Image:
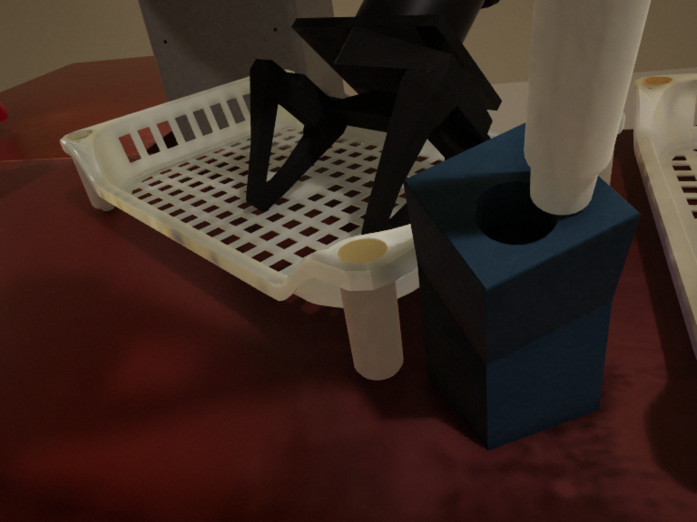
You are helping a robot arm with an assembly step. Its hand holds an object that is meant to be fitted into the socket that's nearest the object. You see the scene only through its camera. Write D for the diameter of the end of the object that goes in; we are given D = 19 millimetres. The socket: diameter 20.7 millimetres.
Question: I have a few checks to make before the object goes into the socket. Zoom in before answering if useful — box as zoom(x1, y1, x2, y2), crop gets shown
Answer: zoom(347, 0, 697, 350)
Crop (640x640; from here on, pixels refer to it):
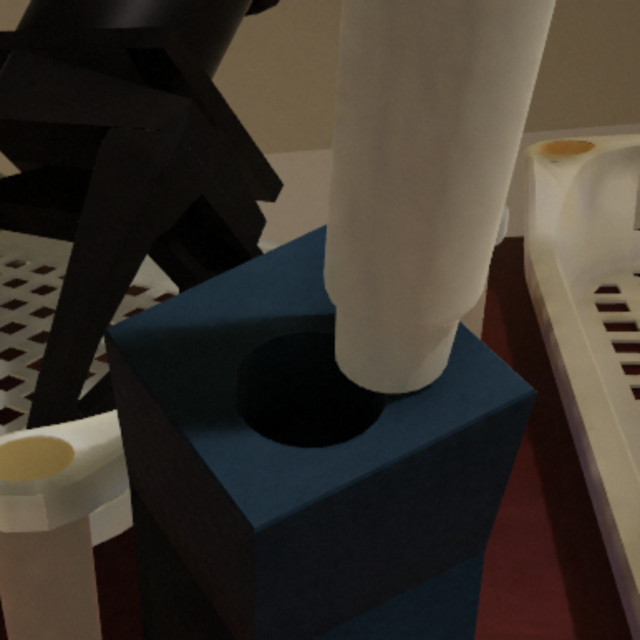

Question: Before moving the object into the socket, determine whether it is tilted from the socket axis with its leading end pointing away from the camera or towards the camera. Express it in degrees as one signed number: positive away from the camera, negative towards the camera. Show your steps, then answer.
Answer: If it were straight, the object would be seen about 42° from end-on
It's seen about 41° from end-on
Its back end leans 42 - 41 = 1° towards the camera, so its leading end points away from the camera
Answer: +1

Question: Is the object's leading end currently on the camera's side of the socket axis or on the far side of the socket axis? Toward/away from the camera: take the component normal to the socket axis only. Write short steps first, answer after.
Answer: Leading end at (390, 351), socket at (308, 387)
Gap along the axis ≈ 1.3 mm
Pushed straight in, it lands at (390, 357)
Its miss has a component of 34.9 px away from the camera
Scale that way ≈ 5.51 px/mm
Offset = 34.9 / 5.51 = 6.3 mm
Answer: Far side

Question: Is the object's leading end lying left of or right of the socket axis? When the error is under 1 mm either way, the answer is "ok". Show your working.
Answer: Leading end at (390, 351), socket at (308, 387)
Gap along the axis ≈ 1.3 mm
Pushed straight in, it lands at (390, 357)
Its miss has a component of 77.7 px right
Scale that way ≈ 7.58 px/mm
Offset = 77.7 / 7.58 = 10.3 mm
Answer: Right

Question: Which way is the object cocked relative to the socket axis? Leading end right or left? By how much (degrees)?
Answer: 0°

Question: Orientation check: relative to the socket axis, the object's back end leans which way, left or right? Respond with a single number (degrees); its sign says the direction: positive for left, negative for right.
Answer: 0
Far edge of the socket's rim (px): (316, 331)
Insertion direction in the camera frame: [0.20, 0.57, 0.79]
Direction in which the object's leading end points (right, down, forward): [0.20, 0.56, 0.80]
